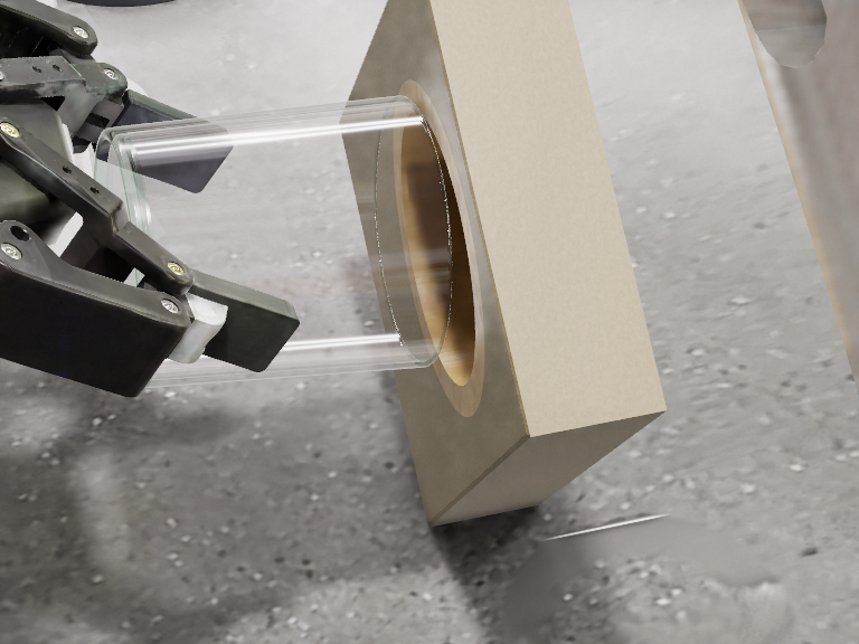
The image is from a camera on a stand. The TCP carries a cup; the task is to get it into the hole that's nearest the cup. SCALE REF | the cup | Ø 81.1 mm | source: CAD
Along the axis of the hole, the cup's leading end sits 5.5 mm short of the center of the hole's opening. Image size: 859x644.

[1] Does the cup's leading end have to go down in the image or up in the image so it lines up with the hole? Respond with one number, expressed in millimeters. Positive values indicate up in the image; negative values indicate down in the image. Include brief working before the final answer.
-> Leading end at [414, 231], hole at [436, 249]
Gap along the axis ≈ 5.5 mm
Pushed straight in, it lands at [432, 228]
Its miss has a component of 21.6 px up in the image
Scale that way ≈ 3.35 px/mm
Offset = 21.6 / 3.35 = 6.4 mm
Answer: -6.4
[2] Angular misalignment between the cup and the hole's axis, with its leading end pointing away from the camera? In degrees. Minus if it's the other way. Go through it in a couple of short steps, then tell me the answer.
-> If it were straight, the cup would be seen about 79° from end-on
It's seen about 74° from end-on
Its rear end leans 79 - 74 = 5° toward the camera, so its leading end points away from the camera
Answer: 5
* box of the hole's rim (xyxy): [401, 112, 474, 385]
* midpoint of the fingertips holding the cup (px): [273, 255]
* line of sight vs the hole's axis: 78°
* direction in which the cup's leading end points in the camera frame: [0.96, -0.10, 0.27]
